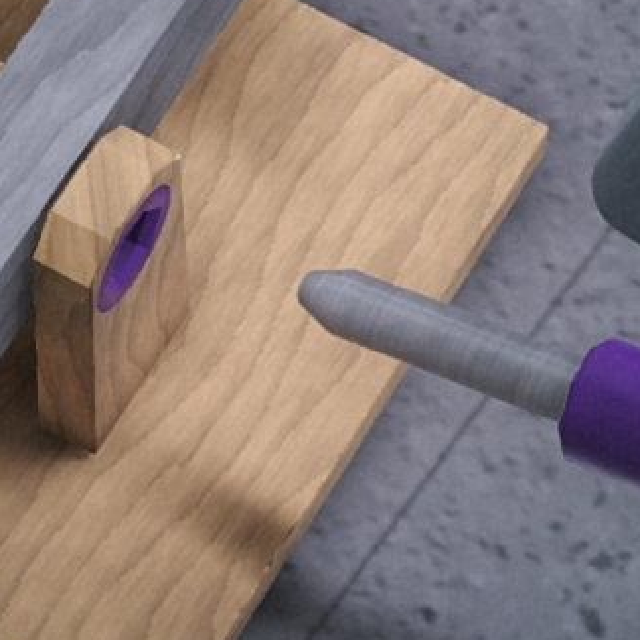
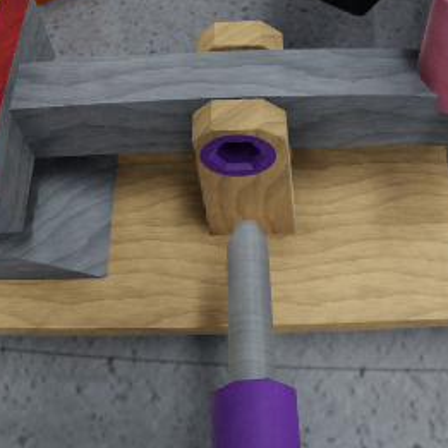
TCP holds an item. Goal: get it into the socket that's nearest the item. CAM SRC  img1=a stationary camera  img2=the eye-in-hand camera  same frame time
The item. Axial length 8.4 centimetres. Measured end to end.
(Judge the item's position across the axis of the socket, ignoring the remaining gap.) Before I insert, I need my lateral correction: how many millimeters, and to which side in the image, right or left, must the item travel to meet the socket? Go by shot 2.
1.8 mm, left

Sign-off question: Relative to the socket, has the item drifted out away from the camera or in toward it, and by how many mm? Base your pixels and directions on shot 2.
In toward the camera, 8.1 mm

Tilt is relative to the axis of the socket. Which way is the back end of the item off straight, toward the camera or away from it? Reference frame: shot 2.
Toward the camera, by 11°.

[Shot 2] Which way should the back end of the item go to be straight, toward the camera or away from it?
Away from the camera, by 11°.

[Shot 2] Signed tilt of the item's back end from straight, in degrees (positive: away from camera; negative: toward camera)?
-11°
